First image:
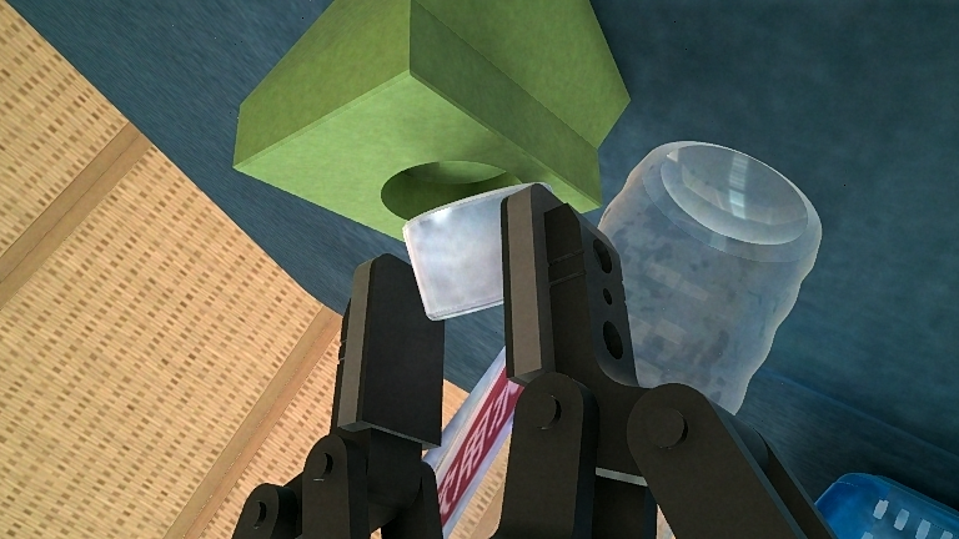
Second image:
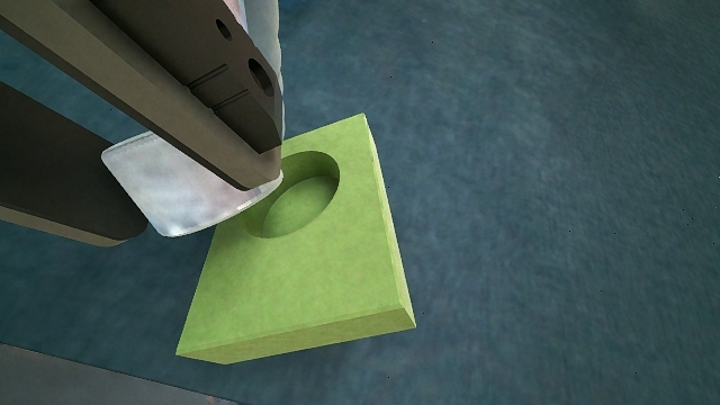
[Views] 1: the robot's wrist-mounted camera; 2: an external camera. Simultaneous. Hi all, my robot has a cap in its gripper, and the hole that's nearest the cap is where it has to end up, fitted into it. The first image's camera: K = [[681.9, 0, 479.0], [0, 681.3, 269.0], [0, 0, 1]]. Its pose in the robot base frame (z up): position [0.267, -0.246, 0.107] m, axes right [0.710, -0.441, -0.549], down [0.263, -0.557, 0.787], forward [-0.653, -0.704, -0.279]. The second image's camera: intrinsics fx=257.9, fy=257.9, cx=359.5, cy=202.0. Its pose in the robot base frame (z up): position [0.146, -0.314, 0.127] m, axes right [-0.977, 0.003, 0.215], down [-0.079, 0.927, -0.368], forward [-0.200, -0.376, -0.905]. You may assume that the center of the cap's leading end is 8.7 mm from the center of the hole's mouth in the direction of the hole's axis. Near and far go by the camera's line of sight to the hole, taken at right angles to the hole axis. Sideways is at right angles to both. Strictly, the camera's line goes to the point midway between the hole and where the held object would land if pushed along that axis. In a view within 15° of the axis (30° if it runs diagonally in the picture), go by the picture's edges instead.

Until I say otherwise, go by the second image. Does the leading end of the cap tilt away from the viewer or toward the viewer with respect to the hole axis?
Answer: Toward

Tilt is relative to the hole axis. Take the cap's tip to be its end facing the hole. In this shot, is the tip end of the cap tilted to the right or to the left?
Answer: It's tilted to the left.
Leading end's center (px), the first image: [475, 204]
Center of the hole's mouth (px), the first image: [453, 197]
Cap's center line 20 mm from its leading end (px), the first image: [501, 293]
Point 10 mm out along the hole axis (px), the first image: [454, 236]
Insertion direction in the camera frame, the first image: [-0.02, -0.93, 0.36]
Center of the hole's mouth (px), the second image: [288, 189]
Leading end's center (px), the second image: [228, 202]
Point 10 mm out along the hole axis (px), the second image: [269, 166]
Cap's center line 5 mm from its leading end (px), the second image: [218, 186]
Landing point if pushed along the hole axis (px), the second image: [248, 220]
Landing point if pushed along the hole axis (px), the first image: [474, 168]

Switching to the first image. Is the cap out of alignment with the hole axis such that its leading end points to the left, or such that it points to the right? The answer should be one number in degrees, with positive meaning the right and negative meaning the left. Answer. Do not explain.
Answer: -15

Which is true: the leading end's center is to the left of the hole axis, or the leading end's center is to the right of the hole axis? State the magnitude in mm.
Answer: Right, 4.8 mm

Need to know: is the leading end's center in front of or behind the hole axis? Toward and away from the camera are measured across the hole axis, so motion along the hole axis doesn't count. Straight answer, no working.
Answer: In front
